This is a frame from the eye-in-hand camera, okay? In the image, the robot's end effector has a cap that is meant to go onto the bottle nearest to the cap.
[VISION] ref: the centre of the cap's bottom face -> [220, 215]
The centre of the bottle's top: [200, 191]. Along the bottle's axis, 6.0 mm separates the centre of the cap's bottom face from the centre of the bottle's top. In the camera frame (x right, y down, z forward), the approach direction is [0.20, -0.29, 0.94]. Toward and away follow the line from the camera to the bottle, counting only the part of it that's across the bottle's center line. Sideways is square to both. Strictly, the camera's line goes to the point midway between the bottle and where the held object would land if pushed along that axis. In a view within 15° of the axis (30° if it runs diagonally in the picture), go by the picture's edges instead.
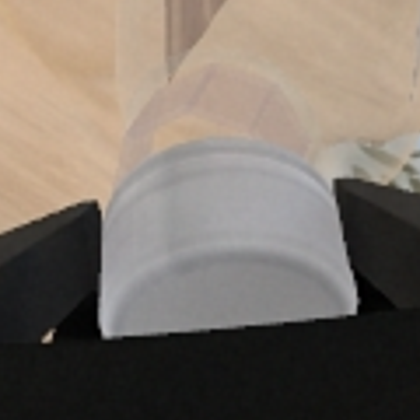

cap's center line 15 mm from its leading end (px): [227, 296]
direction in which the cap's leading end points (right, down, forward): [-0.08, -0.54, 0.84]
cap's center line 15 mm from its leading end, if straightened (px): [194, 271]
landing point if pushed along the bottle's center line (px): [229, 195]

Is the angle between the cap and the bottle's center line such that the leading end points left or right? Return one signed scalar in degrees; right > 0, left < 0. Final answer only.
-21

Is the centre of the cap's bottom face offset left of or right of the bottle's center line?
right

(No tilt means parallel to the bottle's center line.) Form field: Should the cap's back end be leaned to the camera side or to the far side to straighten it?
The back end should be leaned 8° to the camera side.

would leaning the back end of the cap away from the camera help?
no
